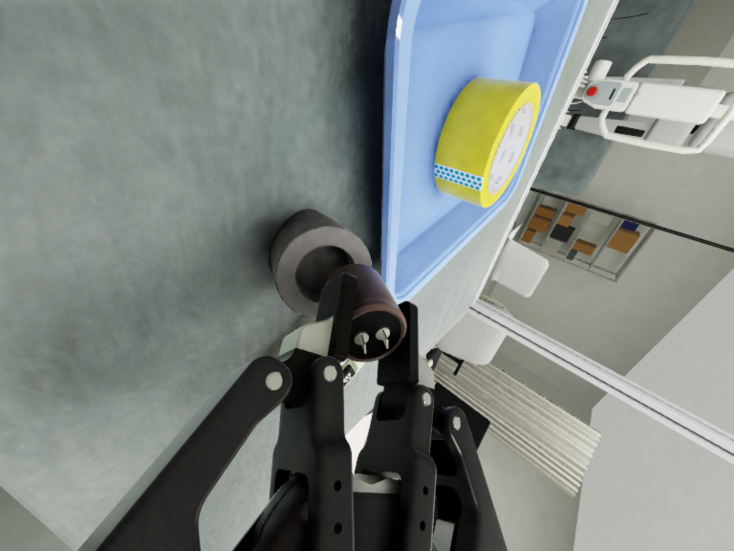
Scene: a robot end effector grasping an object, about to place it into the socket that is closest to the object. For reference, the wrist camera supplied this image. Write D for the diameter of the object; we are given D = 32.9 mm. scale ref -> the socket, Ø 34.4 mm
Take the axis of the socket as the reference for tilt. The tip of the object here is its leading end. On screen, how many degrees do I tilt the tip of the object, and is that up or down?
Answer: 8°, down

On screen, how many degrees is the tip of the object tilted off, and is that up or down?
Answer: 8°, up

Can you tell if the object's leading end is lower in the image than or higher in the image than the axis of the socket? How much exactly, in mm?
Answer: lower, 6 mm

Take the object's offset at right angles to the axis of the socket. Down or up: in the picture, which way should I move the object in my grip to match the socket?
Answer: up
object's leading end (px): [353, 289]
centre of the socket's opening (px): [326, 275]
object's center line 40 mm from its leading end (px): [373, 338]
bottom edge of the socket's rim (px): [328, 302]
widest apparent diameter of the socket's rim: 62 px
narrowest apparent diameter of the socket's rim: 56 px
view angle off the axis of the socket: 25°
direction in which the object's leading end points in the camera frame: [-0.25, -0.49, 0.83]
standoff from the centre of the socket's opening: 10 mm
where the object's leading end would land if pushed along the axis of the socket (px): [347, 282]
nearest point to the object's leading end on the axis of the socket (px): [331, 282]
